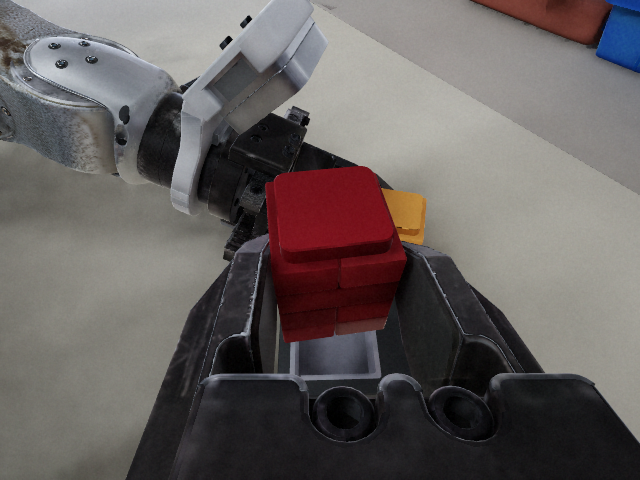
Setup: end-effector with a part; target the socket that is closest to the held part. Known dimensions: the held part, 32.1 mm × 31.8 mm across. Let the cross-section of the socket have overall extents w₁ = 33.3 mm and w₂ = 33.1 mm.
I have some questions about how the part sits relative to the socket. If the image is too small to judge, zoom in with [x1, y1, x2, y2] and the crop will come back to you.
[200, 170, 460, 430]
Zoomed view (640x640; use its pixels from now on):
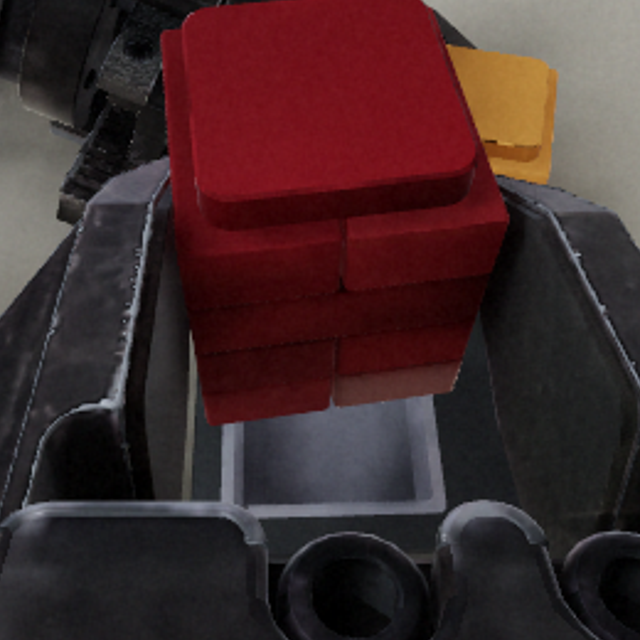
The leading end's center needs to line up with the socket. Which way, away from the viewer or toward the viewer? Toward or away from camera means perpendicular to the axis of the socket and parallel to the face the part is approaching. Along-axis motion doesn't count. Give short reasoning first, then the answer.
Leading end at (312, 303), socket at (328, 408)
Gap along the axis ≈ 41.4 mm
Pushed straight in, it lands at (313, 422)
Its miss has a component of 14.1 px toward the viewer
Scale that way ≈ 5.4 px/mm
Offset = 14.1 / 5.4 = 2.6 mm
Answer: away
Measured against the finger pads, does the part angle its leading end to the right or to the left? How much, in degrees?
right, 1°
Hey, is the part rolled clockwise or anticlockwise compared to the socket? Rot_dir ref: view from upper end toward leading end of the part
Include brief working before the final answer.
Across its leading end, its midline runs from (197, 318) to (425, 288)
Matched to the socket, that would run from (197, 305) to (427, 301)
So it's rolled about 7° anticlockwise
Answer: anticlockwise
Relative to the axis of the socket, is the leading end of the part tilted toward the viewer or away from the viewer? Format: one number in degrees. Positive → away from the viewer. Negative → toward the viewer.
0
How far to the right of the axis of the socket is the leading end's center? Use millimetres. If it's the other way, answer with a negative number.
-2.7
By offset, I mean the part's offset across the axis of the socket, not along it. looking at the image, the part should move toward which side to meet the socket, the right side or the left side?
the right side
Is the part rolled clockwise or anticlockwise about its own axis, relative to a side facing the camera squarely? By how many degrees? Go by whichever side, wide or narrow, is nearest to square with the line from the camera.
anticlockwise, 11°
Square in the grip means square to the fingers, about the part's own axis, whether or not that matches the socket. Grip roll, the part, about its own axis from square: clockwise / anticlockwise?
anticlockwise
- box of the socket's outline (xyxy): [233, 323, 433, 506]
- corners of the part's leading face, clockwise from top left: (189, 224), (400, 199), (454, 393), (207, 428)
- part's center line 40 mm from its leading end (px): (320, 105)
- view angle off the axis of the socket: 23°
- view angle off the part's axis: 30°
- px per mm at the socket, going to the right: 5.6
